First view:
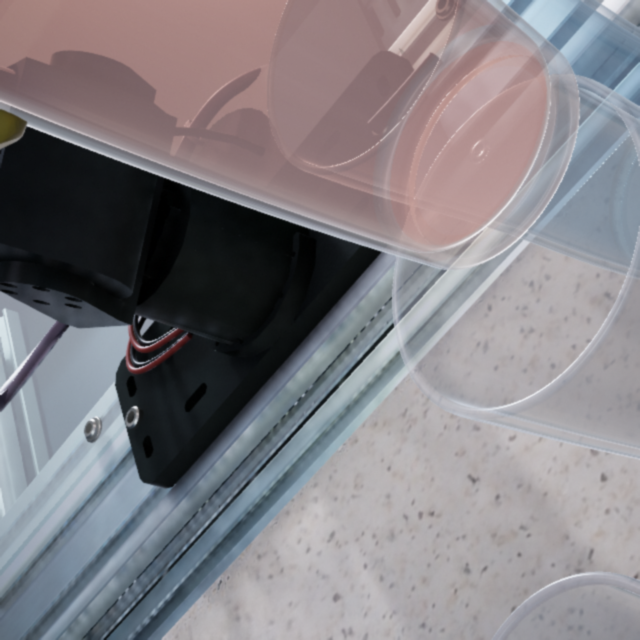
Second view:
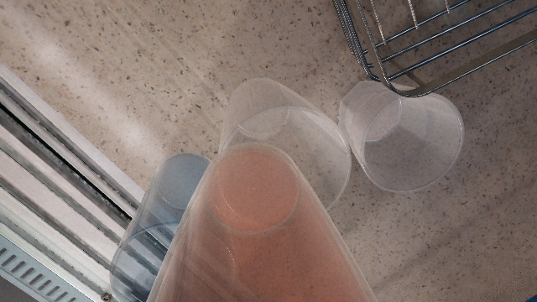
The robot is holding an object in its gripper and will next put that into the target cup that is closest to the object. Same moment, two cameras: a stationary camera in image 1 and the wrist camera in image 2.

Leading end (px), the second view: x=252, y=186
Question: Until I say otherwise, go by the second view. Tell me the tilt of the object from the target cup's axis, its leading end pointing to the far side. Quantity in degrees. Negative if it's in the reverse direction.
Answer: 1.4
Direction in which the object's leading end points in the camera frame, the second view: [-0.07, -0.38, 0.92]
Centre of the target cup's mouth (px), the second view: x=285, y=171
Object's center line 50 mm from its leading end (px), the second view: x=255, y=235
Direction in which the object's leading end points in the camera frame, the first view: [0.75, 0.34, 0.56]
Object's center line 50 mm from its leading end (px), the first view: x=330, y=67
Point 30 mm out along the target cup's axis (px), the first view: x=414, y=203
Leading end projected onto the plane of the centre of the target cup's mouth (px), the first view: x=503, y=162
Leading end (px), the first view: x=489, y=155
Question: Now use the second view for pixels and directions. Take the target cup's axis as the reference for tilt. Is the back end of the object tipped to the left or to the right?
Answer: left
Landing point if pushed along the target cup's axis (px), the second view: x=251, y=183
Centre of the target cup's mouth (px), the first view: x=510, y=243
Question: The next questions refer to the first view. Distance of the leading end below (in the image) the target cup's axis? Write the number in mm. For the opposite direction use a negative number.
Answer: -16.6
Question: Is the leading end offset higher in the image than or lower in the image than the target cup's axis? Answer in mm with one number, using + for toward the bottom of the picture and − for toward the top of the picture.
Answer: -16.6
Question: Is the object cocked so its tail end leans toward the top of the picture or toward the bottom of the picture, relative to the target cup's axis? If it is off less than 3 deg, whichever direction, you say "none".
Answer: Up
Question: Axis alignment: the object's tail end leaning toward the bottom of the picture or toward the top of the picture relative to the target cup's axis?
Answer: Up
